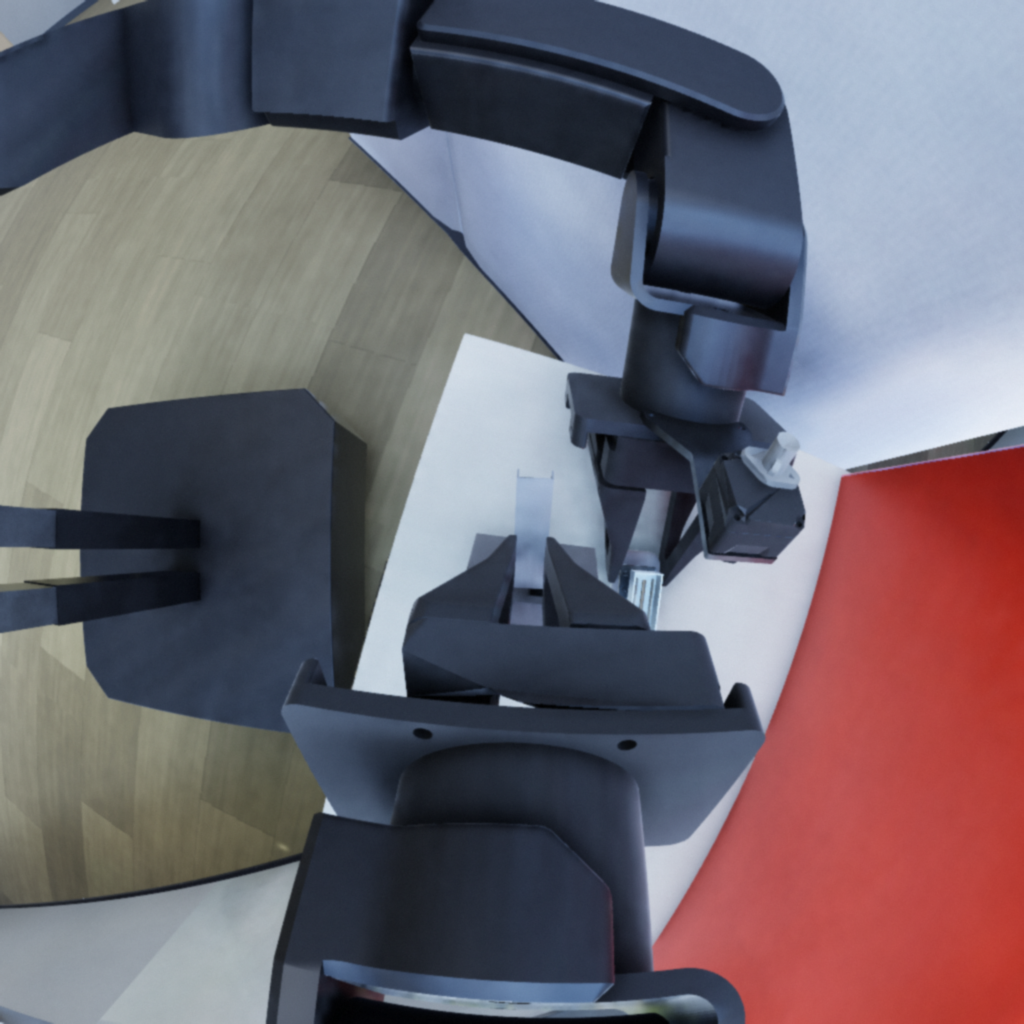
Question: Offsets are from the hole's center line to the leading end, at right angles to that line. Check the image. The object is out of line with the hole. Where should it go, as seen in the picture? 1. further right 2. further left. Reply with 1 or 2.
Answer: 1

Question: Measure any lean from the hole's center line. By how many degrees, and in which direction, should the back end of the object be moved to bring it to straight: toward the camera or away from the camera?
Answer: 4.9°, away from the camera

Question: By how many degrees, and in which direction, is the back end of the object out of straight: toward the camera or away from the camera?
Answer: 4.9°, toward the camera

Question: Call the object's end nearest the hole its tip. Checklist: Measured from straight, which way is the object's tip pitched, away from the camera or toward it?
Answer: The tip is pitched 4.9° away from the camera.

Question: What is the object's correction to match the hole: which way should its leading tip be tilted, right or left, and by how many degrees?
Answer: Left, 3.2 degrees

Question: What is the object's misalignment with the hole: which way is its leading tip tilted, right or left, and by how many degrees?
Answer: Right, 3.2 degrees
